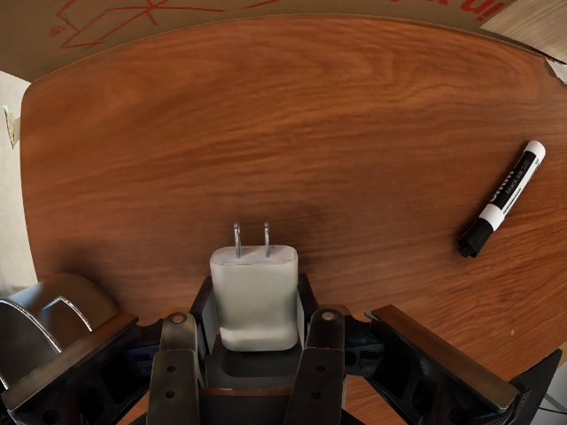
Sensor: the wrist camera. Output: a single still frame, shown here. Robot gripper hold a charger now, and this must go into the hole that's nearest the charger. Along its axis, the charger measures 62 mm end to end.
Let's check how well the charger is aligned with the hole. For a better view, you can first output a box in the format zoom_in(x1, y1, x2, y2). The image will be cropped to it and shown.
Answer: zoom_in(160, 180, 380, 400)
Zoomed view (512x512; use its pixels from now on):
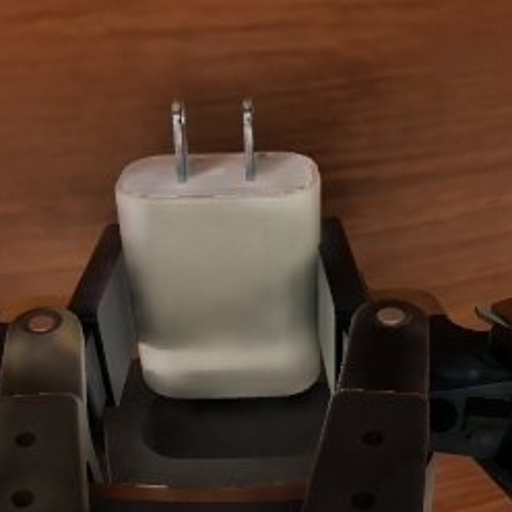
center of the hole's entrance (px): [246, 417]
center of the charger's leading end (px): [231, 364]
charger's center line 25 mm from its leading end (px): [224, 271]
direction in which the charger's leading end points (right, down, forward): [0.02, 0.97, 0.24]
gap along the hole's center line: 3.6 mm
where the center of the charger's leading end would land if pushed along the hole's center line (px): [233, 377]
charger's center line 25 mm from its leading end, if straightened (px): [222, 263]
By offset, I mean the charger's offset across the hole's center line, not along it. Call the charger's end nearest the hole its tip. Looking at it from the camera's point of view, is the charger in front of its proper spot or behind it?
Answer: behind
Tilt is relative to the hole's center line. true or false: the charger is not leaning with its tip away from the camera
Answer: false
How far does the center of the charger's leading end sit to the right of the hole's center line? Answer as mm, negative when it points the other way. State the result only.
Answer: -2.0
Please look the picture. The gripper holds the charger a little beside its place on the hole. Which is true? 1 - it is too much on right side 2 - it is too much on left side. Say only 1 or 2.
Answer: 2
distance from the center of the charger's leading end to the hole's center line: 16.3 mm
